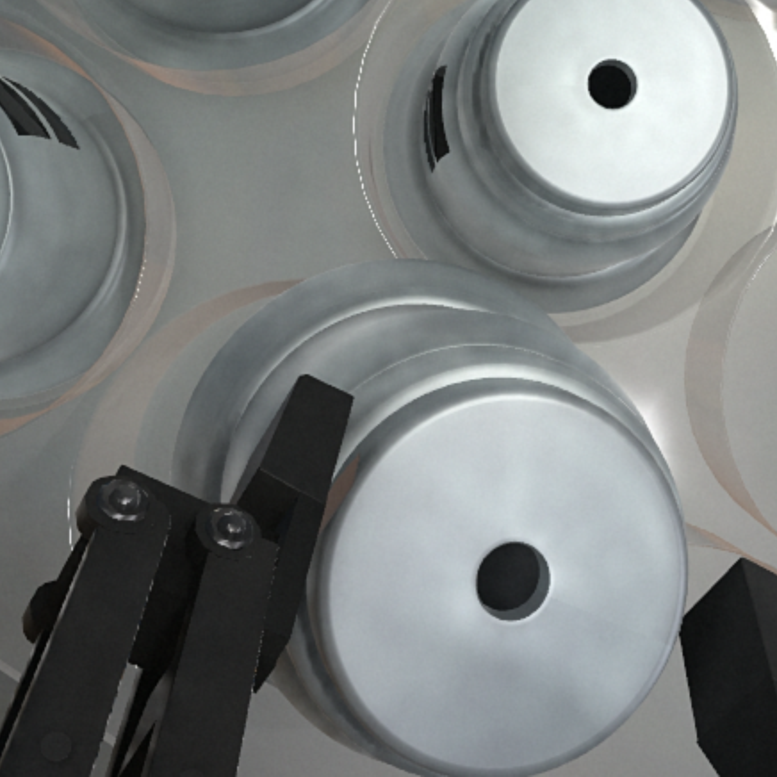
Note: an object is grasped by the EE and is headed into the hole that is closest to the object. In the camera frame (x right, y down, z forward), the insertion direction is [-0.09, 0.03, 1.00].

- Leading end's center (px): (403, 480)
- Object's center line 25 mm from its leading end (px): (426, 501)
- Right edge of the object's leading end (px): (610, 470)
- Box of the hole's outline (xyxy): [70, 277, 526, 729]
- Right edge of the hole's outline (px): (527, 498)
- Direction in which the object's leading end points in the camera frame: [-0.26, 0.06, 0.96]
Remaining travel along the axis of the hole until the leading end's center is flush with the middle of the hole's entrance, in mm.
Unclear when looking along the axis: about 9 to 33 mm. A side view would settle it.
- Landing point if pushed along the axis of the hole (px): (403, 463)
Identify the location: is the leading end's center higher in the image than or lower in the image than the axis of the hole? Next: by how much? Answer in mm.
8.3 mm higher
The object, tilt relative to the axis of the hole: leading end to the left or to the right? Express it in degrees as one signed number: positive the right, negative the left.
-9.7
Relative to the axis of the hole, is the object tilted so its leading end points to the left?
Yes
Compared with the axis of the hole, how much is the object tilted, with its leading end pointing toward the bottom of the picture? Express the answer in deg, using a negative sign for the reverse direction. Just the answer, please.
1.8
